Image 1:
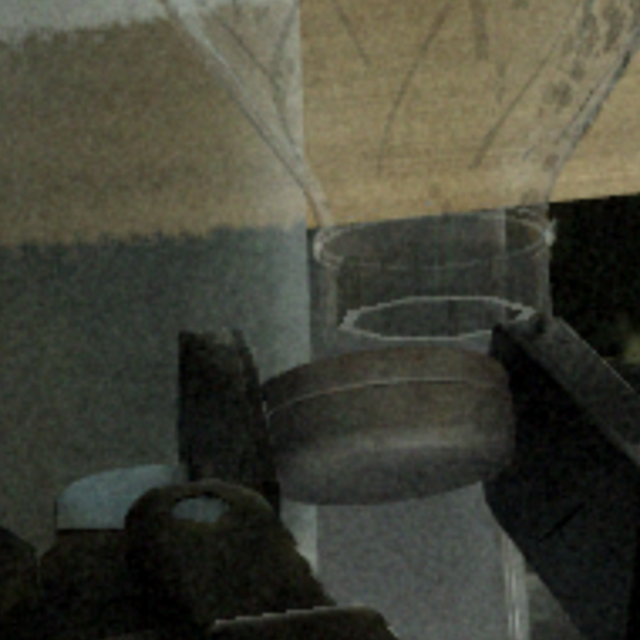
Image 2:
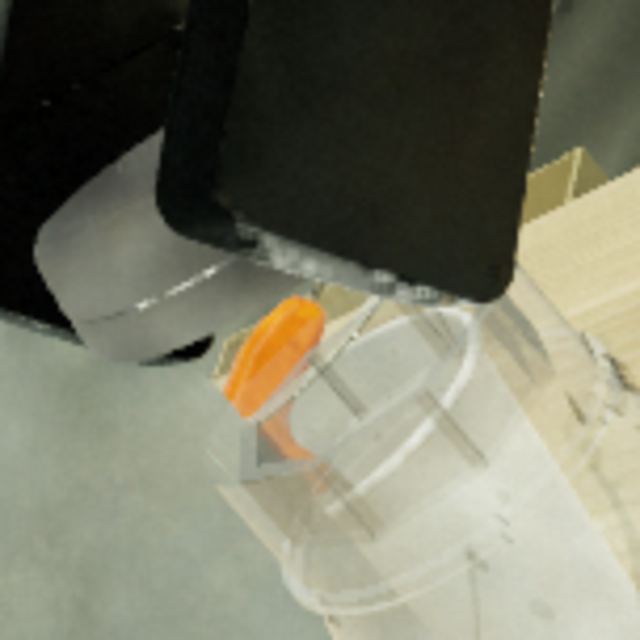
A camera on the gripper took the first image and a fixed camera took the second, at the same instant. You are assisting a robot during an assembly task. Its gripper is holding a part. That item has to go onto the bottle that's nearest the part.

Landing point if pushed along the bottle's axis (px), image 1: x=372, y=310
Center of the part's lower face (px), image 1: x=376, y=387
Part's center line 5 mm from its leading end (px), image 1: x=382, y=434
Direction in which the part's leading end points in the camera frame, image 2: [0.55, 0.83, 0.12]
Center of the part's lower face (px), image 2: x=255, y=257
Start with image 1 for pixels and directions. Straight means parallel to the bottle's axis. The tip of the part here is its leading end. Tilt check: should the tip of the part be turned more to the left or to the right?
right
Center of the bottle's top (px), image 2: x=359, y=370
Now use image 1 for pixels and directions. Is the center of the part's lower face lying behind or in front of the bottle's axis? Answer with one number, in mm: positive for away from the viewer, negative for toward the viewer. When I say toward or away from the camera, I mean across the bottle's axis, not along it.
-5.6
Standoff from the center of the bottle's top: 8.2 mm
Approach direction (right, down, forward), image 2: [0.65, 0.75, 0.10]
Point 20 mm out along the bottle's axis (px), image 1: x=445, y=507
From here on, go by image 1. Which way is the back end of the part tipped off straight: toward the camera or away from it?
The back end is tipped toward the camera.
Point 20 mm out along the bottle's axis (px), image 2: x=161, y=136
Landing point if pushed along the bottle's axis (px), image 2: x=329, y=344
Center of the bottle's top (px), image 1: x=435, y=319
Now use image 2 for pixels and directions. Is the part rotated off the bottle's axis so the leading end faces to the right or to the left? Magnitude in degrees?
7° left
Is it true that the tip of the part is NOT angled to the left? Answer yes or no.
no
